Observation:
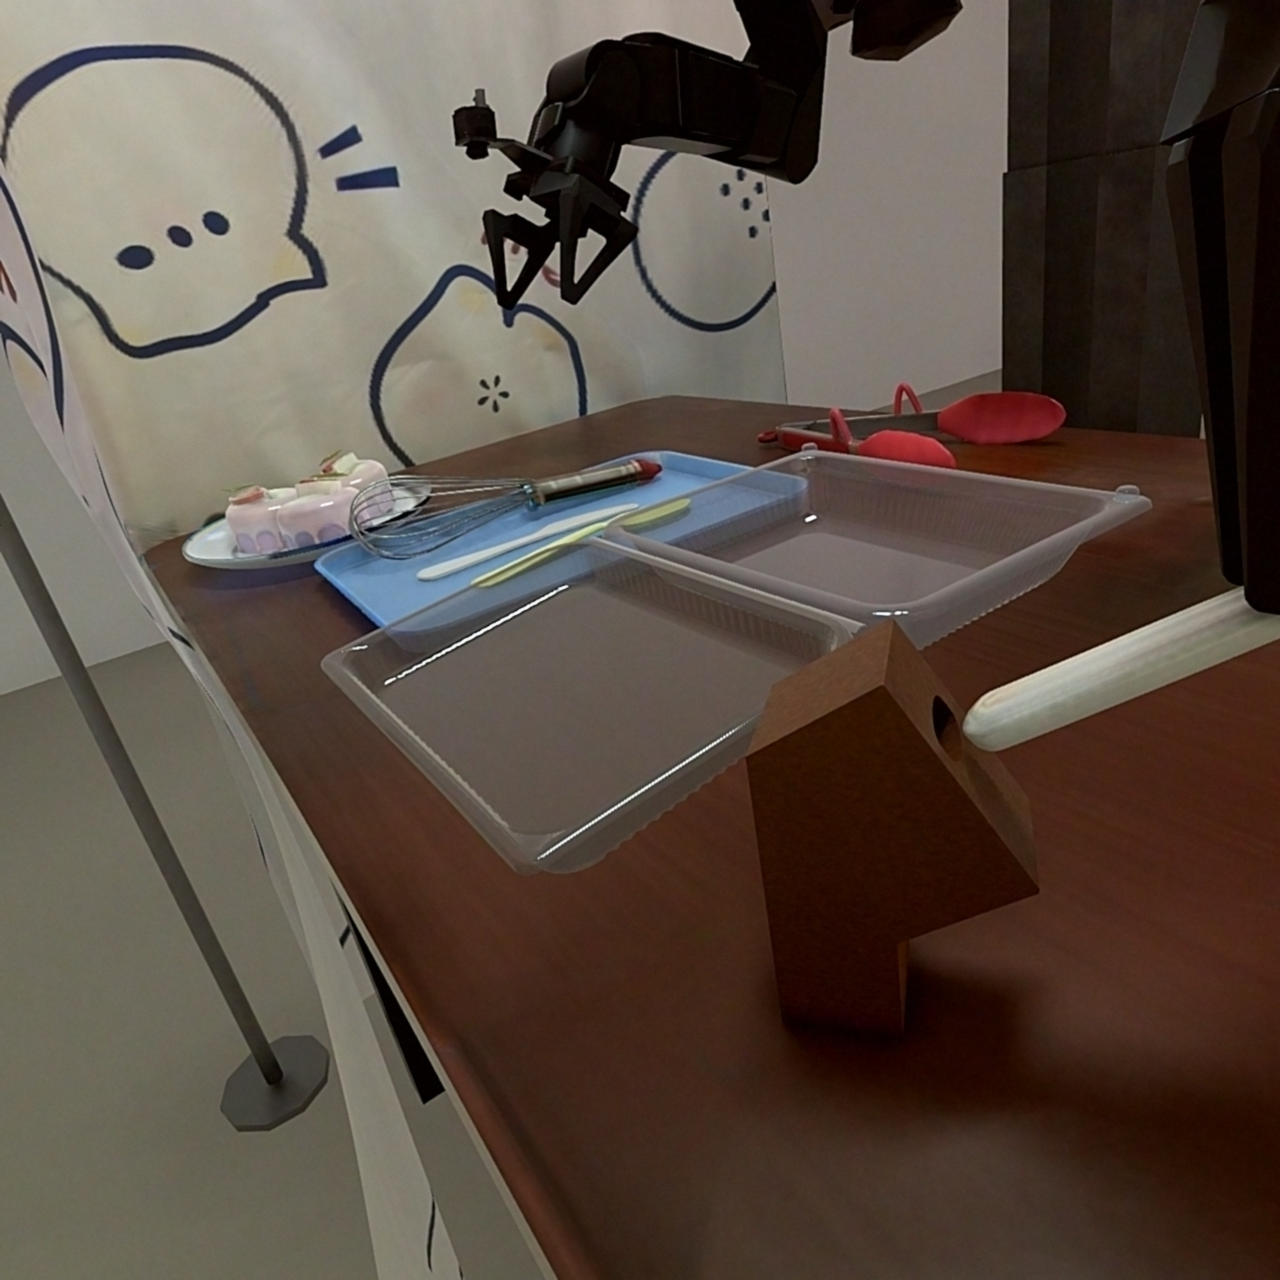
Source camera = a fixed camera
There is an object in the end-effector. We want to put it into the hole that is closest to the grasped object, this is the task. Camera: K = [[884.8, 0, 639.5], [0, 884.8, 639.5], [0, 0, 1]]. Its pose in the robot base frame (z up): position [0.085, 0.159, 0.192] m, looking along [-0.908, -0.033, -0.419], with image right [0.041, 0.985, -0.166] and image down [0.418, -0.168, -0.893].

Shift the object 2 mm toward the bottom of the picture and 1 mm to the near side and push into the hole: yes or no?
No. That move goes the wrong way. Swing the object's rear end 3° toward the top of the picture and 6° to the far side, pivoting on its leading end. Shift the object 2 mm toward the top of the picture and 1 mm to the near side. Then guide it straight in.
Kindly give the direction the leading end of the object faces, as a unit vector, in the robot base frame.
[-0.39, -0.76, -0.52]
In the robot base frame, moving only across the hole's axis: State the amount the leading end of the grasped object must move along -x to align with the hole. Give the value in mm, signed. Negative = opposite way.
1
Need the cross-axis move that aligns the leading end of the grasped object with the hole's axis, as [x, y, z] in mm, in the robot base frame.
[-0.5, -1.3, 2.3]
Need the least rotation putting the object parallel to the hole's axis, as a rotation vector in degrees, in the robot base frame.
[-2, -3, 6]
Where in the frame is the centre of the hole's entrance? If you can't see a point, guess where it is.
(947, 728)
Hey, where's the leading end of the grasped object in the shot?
(967, 731)
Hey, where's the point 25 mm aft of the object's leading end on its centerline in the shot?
(1077, 686)
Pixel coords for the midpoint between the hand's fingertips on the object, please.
(1277, 600)
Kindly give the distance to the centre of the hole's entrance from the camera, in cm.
20.9 cm
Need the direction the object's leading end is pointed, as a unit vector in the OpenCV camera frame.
[-0.68, 0.43, 0.59]
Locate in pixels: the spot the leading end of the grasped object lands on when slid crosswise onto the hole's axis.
(960, 722)
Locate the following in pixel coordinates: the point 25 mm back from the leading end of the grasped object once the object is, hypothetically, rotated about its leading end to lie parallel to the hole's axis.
(1076, 679)
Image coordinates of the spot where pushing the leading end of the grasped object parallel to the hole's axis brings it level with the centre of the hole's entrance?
(954, 737)
